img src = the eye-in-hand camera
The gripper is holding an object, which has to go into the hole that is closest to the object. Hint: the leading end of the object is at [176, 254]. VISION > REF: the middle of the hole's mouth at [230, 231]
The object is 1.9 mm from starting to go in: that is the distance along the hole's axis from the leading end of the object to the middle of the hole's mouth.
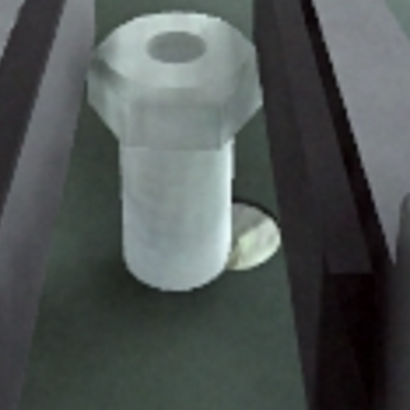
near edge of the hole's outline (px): [231, 270]
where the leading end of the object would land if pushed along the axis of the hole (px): [177, 268]
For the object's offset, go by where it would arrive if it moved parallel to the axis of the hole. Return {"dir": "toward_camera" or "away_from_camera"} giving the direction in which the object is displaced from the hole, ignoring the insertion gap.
{"dir": "toward_camera"}
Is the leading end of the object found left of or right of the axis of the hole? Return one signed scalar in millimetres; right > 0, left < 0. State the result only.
-5.7
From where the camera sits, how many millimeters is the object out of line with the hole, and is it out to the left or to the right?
5.7 mm, to the left
